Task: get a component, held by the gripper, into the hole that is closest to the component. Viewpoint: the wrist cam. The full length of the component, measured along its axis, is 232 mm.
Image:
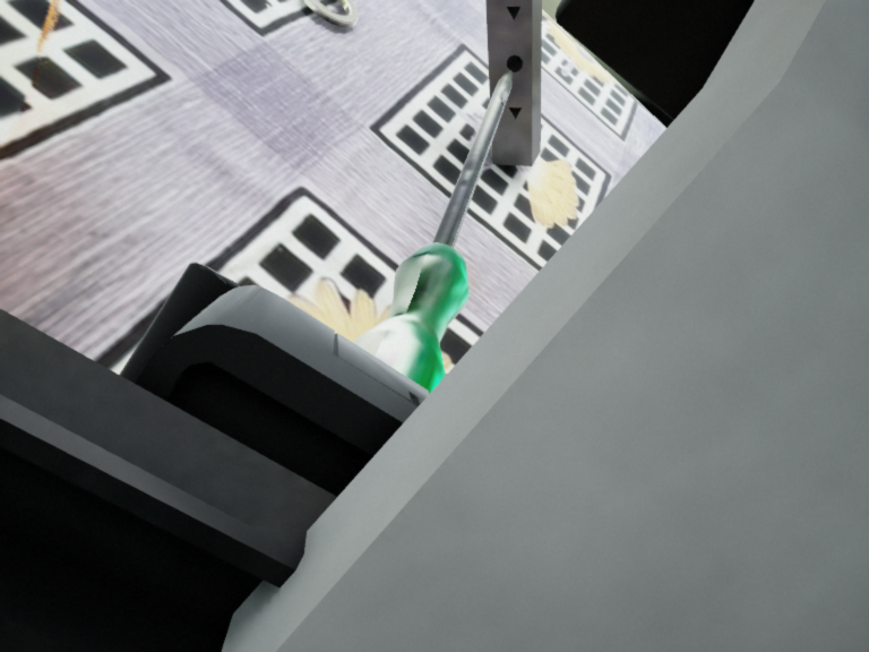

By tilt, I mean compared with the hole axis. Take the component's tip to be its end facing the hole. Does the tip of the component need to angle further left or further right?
Further right
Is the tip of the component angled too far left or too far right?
Too far left
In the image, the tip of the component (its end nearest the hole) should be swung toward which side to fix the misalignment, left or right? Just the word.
right
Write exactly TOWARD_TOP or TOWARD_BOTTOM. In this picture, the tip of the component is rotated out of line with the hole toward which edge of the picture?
TOWARD_TOP
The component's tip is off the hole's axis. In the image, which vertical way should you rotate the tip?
Down
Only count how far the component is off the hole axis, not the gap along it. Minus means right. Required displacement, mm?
-1.1 mm
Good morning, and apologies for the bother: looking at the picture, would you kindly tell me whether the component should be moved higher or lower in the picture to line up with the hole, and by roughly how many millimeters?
Higher, by 2.7 mm
